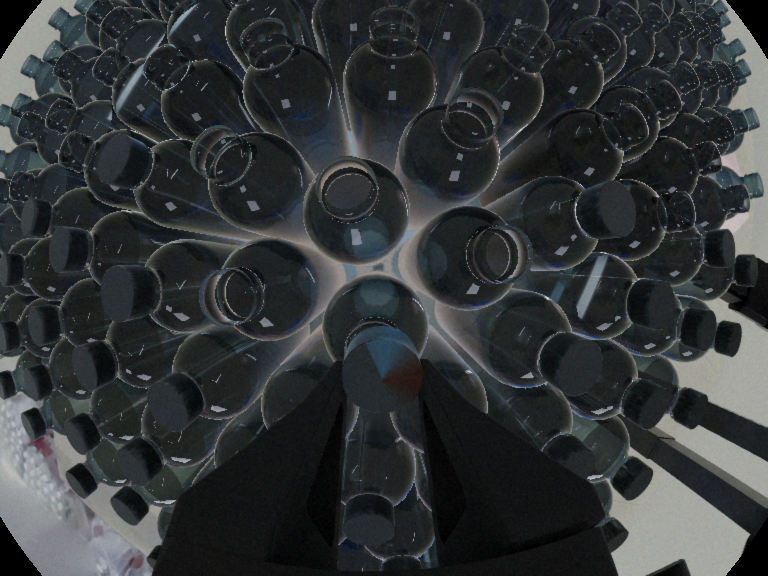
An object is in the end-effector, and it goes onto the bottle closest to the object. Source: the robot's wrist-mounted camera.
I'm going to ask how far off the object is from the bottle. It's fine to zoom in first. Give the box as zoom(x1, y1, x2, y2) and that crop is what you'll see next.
zoom(320, 280, 460, 420)
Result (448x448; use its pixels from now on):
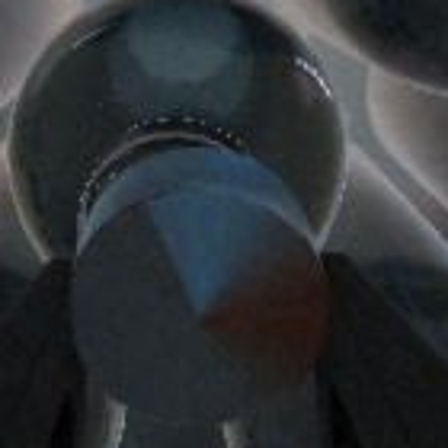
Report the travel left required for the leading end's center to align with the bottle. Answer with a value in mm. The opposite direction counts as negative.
2.9
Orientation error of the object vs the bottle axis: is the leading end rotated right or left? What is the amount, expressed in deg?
0°
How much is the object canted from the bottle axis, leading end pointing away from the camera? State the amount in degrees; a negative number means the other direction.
-4
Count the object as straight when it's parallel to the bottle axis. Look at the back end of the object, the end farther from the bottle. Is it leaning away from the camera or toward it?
Away
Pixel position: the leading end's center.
(197, 258)
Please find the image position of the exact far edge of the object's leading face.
(196, 360)
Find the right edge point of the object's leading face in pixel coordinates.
(312, 257)
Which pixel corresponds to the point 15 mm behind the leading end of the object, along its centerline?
(198, 309)
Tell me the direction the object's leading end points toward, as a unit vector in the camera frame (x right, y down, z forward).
[-0.02, -0.14, 0.99]
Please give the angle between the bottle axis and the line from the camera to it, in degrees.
17°
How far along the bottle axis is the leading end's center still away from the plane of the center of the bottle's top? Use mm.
4.0 mm
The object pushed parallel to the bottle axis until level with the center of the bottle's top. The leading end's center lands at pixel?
(196, 248)
